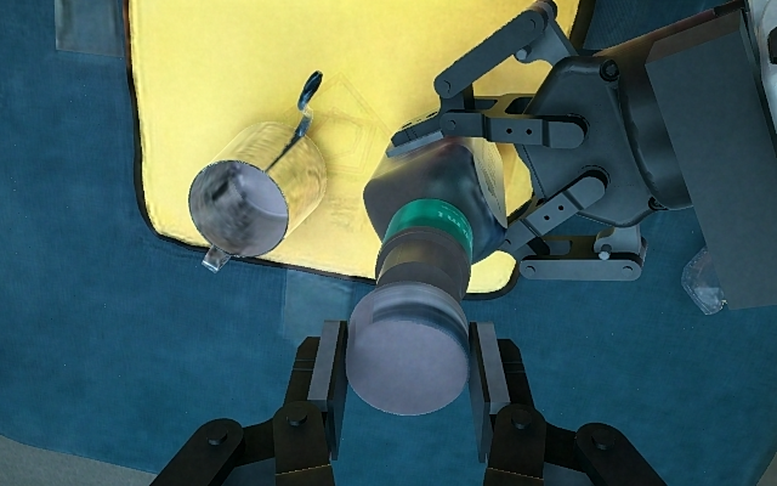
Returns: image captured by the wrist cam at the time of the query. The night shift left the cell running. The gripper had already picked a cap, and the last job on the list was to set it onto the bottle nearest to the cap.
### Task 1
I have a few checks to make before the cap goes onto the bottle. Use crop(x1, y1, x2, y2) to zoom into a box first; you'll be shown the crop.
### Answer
crop(310, 210, 540, 440)
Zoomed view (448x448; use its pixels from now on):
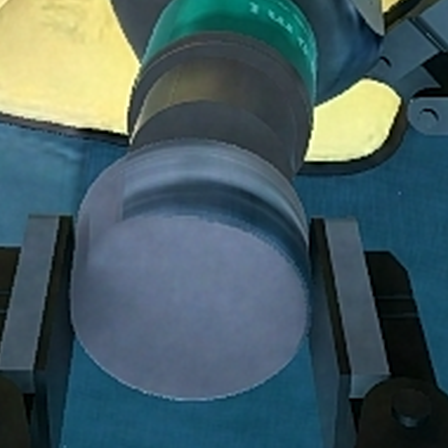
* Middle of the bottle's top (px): (207, 177)
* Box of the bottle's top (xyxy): [124, 101, 292, 248]
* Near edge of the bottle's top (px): (224, 103)
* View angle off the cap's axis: 37.4 deg
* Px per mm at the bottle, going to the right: 5.4
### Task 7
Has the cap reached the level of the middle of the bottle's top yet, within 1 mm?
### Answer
No
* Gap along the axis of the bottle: 20.5 mm
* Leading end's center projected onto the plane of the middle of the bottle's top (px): (205, 174)
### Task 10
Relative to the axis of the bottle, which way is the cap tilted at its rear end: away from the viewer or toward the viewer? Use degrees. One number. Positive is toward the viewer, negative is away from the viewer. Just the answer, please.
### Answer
-3.0
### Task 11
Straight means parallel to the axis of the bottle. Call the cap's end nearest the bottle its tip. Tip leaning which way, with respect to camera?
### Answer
Toward the camera.
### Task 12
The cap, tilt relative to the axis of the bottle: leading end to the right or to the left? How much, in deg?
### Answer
7.9 deg left
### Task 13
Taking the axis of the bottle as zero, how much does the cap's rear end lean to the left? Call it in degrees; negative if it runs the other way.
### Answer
-7.9
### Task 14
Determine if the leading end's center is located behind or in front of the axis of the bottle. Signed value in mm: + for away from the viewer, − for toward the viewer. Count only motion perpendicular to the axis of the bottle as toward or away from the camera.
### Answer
-0.5
